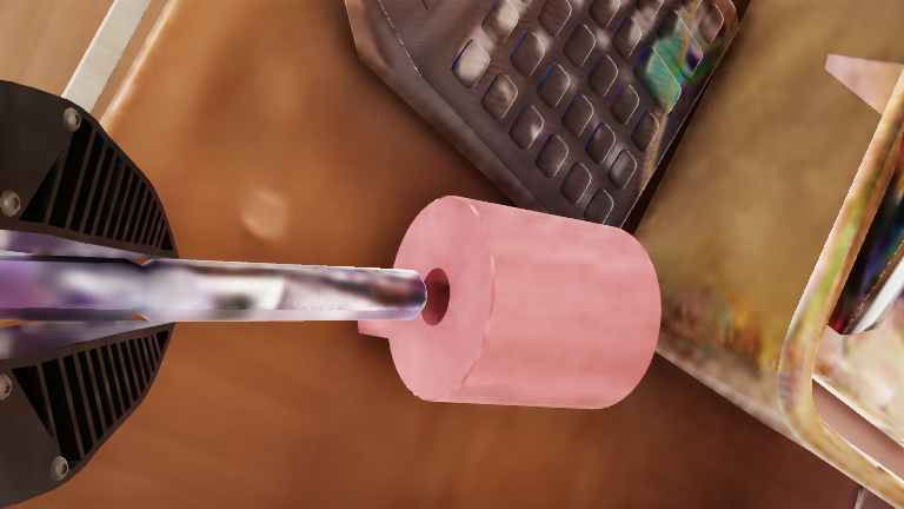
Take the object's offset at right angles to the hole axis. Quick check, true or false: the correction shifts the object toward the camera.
False
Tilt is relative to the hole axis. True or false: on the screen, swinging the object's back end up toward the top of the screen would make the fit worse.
False
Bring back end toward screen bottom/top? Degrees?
Toward screen top, 5°
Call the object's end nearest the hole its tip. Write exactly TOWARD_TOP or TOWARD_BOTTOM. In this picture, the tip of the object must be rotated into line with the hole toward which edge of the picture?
TOWARD_BOTTOM
